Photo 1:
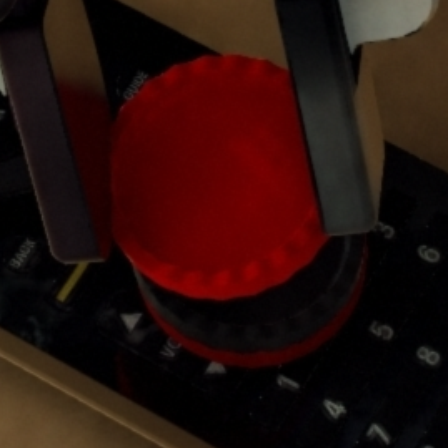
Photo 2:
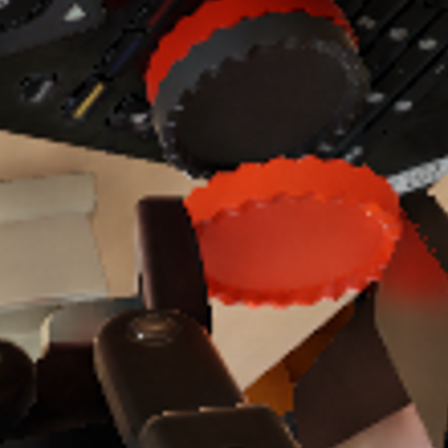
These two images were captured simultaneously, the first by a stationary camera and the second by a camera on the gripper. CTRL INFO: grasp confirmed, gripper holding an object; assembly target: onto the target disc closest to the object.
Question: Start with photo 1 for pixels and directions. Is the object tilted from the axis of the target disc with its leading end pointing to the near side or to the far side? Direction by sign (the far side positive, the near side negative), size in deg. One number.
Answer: 5

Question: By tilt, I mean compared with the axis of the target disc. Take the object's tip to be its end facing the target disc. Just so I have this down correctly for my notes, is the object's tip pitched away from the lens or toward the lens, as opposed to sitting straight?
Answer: Away

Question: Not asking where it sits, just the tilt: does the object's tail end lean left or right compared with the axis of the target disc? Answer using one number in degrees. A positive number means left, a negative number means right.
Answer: 12

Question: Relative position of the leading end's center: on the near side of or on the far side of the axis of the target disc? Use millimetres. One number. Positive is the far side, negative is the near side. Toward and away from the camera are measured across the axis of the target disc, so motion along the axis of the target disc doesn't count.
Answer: -1.1

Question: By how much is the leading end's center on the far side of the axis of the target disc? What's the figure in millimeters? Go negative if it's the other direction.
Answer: -1.1

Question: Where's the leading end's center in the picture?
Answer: (226, 184)

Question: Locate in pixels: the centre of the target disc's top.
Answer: (247, 229)

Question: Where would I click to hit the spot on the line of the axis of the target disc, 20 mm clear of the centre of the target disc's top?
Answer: (250, 170)

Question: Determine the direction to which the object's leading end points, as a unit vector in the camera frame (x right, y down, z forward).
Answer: [0.24, 0.30, 0.92]

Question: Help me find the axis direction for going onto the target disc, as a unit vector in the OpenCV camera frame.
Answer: [0.02, 0.37, 0.93]

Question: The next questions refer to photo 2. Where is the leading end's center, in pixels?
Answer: (285, 218)

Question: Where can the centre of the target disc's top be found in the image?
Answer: (267, 117)

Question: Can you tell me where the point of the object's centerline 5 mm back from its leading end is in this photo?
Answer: (288, 249)

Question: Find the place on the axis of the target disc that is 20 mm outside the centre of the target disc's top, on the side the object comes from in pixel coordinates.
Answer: (312, 224)

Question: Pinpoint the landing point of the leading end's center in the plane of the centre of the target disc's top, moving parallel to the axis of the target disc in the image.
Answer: (247, 125)

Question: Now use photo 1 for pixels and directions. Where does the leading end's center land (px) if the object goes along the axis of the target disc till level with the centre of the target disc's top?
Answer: (225, 236)
